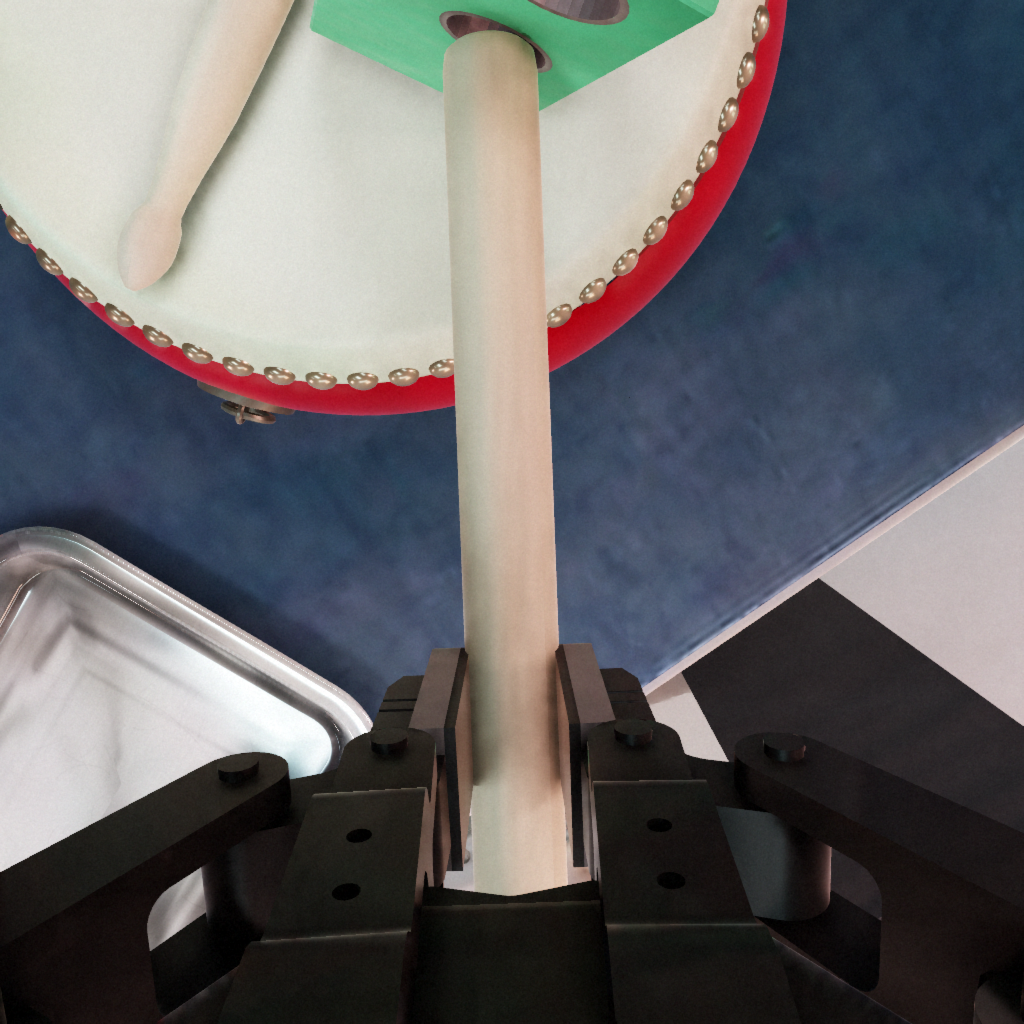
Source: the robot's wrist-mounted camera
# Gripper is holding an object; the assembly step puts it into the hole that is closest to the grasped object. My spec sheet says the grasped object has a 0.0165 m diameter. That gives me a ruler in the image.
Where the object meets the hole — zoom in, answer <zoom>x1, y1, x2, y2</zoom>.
<zoom>160, 0, 640, 480</zoom>
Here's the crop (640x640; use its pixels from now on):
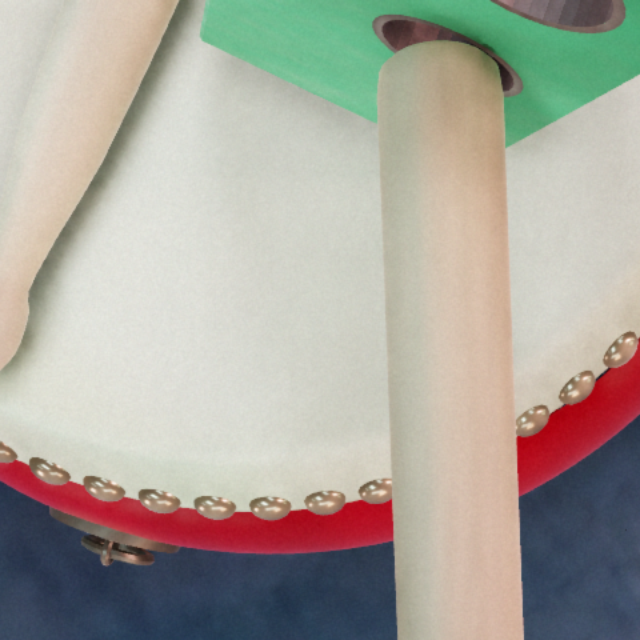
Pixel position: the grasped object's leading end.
(438, 60)
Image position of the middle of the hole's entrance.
(448, 57)
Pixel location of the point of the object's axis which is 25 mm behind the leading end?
(446, 252)
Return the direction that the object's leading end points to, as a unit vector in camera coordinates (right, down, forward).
[-0.04, -1.00, -0.01]
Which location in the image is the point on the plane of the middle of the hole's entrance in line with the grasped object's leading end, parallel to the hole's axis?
(446, 38)
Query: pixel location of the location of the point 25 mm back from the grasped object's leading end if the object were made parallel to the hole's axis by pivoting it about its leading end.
(374, 248)
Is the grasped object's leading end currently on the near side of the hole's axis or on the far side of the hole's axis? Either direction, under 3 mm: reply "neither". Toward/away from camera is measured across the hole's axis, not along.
Near side
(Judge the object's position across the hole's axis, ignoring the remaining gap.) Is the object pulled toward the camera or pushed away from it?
pulled
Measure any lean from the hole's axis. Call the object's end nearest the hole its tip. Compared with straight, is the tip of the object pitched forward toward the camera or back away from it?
The tip is pitched back away from the camera.
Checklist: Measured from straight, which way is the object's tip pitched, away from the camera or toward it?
The tip is pitched 13° away from the camera.
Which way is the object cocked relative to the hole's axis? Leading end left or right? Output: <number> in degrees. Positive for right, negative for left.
-21
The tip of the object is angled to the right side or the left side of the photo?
It is angled to the left side.
